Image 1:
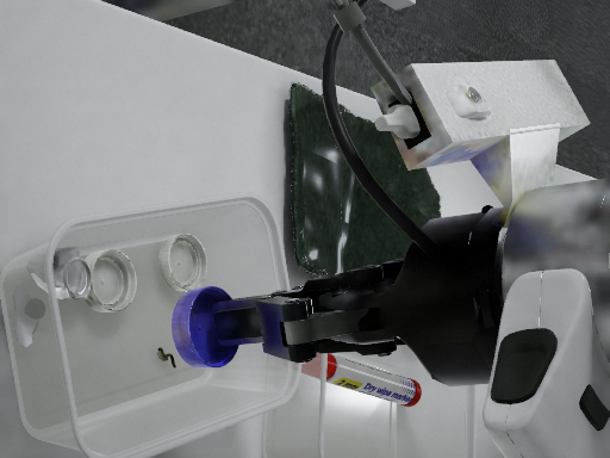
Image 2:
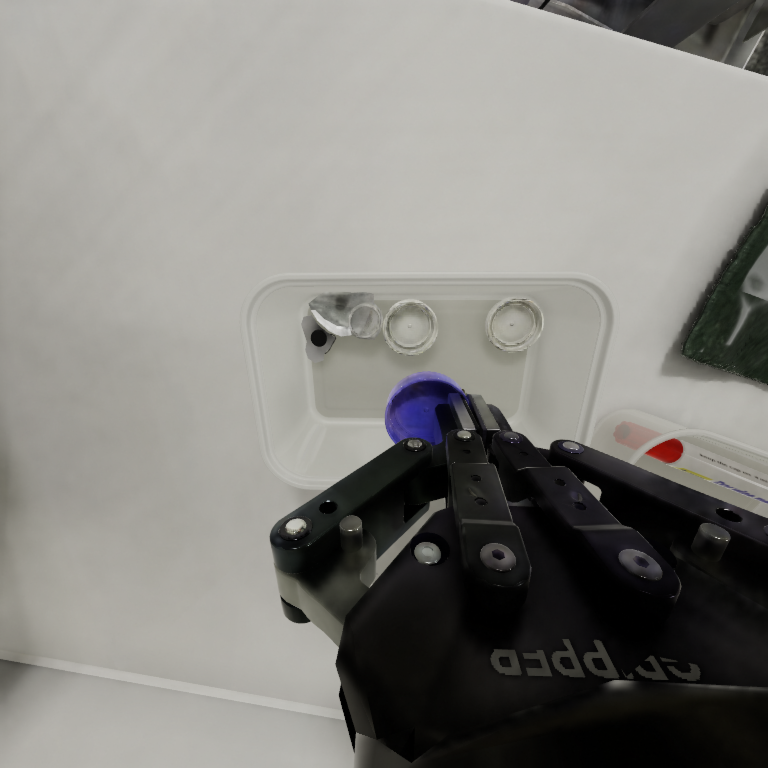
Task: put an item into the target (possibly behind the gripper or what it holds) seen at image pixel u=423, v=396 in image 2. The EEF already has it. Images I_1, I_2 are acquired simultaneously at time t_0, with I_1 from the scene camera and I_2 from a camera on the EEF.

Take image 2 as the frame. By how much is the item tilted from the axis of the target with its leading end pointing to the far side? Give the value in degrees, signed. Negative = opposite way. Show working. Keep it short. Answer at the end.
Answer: Leading end at [426, 408]
10 mm back along its center line: [427, 418]
If it were straight, that would be at [427, 418]
The difference has a component of 0.0 px to the far side
At about 1.93 px/mm, that's 0.0 / 1.93 = 0.0 mm
Its back end leans asin(0.0 / 10) = 0° that way
=> 0
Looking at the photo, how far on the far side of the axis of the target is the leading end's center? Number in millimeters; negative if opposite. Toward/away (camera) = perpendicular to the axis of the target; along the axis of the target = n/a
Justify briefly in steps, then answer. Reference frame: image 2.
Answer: Image 2: leading end at [426, 408], target at [423, 396]
Image 1: leading end at [198, 328], target at [189, 319]
Let g be the gap along the axis, d the offset away from image 2's camera, and s the offset to the right in image 2
s ≈ 0.3 mm
In image 2 it looks 6.3 mm out along the axis: 0.4 g + 0.91 d = 6.3
In image 1 it looks 3.8 mm out along the axis: 0.75 g + 0.2 d + 0.64 s = 3.8
Solving: g = 3.4 mm, d = 5.4 mm
=> 5.4
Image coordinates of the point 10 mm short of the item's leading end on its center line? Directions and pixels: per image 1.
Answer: [213, 326]
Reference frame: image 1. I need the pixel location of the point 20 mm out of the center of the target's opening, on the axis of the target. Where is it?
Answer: [219, 315]
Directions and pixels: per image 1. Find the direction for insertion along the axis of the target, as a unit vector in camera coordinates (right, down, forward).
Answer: [-0.80, 0.12, 0.59]
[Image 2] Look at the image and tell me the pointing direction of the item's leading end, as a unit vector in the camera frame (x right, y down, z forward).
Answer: [0.03, -0.37, 0.93]
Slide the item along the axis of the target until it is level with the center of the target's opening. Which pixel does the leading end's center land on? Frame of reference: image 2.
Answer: [425, 405]
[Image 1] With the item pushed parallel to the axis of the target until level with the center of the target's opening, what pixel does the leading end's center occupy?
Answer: [192, 328]
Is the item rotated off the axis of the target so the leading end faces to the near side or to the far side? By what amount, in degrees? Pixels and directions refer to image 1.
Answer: 0 deg
